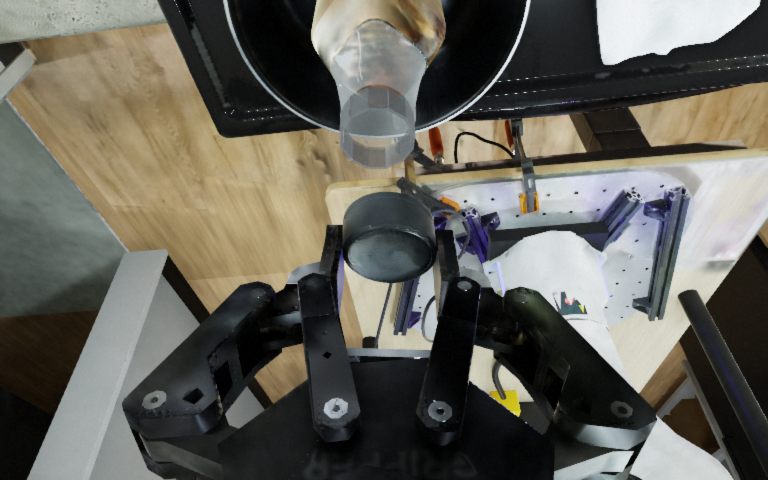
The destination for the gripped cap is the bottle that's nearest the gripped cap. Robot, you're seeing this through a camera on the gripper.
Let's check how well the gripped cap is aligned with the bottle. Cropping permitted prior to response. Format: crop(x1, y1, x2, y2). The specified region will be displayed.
crop(260, 80, 530, 350)
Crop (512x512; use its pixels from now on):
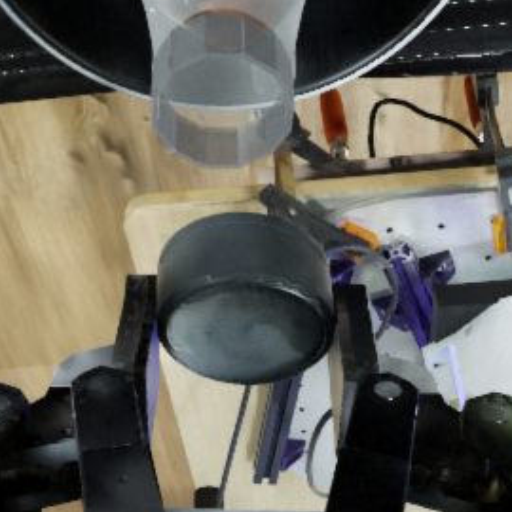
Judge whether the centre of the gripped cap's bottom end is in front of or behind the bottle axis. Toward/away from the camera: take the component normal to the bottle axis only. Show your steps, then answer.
Leading end at (243, 270), bottle at (222, 114)
Gap along the axis ≈ 32.2 mm
Pushed straight on, it lands at (241, 178)
Its miss has a component of 64.0 px away from the viewer
Scale that way ≈ 3.2 px/mm
Offset = 64.0 / 3.2 = 20.0 mm
Answer: behind
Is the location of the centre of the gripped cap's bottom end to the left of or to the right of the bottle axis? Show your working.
Leading end at (243, 270), bottle at (222, 114)
Gap along the axis ≈ 32.2 mm
Pushed straight on, it lands at (241, 178)
Its miss has a component of 18.1 px to the right
Scale that way ≈ 4.07 px/mm
Offset = 18.1 / 4.07 = 4.4 mm
Answer: right
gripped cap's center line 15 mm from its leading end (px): (245, 321)
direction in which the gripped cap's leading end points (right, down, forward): [-0.01, -0.76, 0.64]
